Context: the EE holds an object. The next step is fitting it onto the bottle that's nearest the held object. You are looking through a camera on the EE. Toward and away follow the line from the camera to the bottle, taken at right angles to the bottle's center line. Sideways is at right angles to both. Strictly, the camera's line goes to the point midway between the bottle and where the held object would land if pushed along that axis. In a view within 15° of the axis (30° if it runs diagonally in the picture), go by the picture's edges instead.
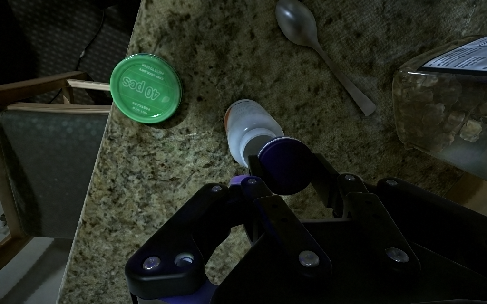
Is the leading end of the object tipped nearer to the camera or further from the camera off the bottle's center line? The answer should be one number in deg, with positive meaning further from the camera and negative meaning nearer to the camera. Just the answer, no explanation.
+11
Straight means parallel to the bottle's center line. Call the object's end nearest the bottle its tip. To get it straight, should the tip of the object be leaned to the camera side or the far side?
Lean it 11° to the camera side.
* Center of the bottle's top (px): [262, 153]
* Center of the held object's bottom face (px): [282, 162]
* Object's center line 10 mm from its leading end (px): [285, 166]
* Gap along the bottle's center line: 21.1 mm
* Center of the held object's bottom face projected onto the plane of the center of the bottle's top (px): [275, 151]
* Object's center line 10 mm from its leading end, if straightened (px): [286, 169]
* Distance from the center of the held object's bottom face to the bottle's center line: 10.6 mm
